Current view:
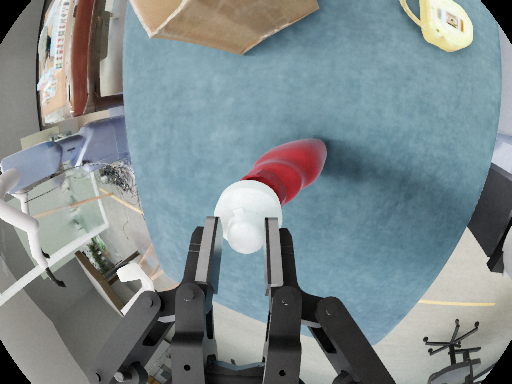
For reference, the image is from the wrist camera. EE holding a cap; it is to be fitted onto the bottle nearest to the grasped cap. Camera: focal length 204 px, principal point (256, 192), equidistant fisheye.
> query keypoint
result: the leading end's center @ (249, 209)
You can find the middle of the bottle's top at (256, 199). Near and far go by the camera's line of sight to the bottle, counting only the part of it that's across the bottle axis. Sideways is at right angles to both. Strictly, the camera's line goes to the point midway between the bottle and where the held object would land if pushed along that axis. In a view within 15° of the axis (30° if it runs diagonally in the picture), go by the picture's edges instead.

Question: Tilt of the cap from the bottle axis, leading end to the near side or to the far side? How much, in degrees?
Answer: 16° to the far side
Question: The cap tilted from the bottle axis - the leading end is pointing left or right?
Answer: left
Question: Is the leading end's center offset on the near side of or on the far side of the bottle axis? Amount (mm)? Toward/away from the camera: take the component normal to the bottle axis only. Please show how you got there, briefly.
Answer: Leading end at (249, 209), bottle at (256, 199)
Gap along the axis ≈ 11.6 mm
Pushed straight on, it lands at (256, 202)
Its miss has a component of 2.7 px to the far side
Scale that way ≈ 1.14 px/mm
Offset = 2.7 / 1.14 = 2.4 mm
=> 2.4 mm to the far side
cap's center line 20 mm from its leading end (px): (247, 225)
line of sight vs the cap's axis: 28°
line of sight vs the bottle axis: 36°
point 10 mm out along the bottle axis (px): (250, 205)
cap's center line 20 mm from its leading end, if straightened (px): (234, 224)
